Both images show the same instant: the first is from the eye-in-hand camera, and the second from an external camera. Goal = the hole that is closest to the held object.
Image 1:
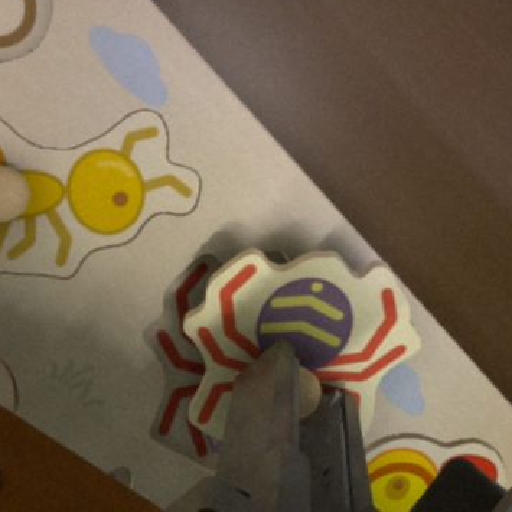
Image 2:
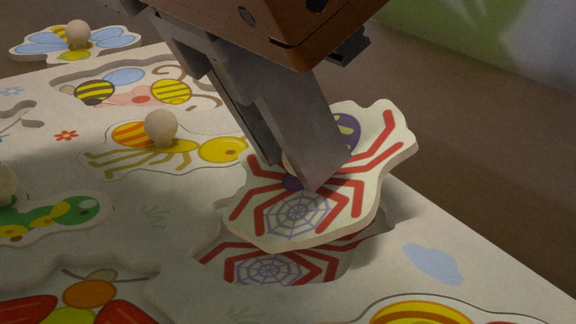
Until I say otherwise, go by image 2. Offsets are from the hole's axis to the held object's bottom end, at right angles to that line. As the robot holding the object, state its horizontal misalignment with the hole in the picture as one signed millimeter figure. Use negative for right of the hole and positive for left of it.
-9.0 mm
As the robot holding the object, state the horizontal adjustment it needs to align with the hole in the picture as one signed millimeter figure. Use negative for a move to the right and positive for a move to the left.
+9.0 mm
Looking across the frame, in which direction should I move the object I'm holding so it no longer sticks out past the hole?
To the left.
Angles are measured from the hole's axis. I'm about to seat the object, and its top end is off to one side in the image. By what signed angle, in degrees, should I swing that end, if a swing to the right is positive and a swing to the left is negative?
17°
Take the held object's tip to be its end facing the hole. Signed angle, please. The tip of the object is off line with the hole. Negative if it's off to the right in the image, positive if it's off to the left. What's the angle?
-17°
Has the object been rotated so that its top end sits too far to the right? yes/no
no
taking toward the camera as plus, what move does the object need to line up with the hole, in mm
+5.0 mm
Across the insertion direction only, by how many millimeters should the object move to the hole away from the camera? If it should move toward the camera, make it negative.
-5.0 mm
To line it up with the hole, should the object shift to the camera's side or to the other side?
the camera's side
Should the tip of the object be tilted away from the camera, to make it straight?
No
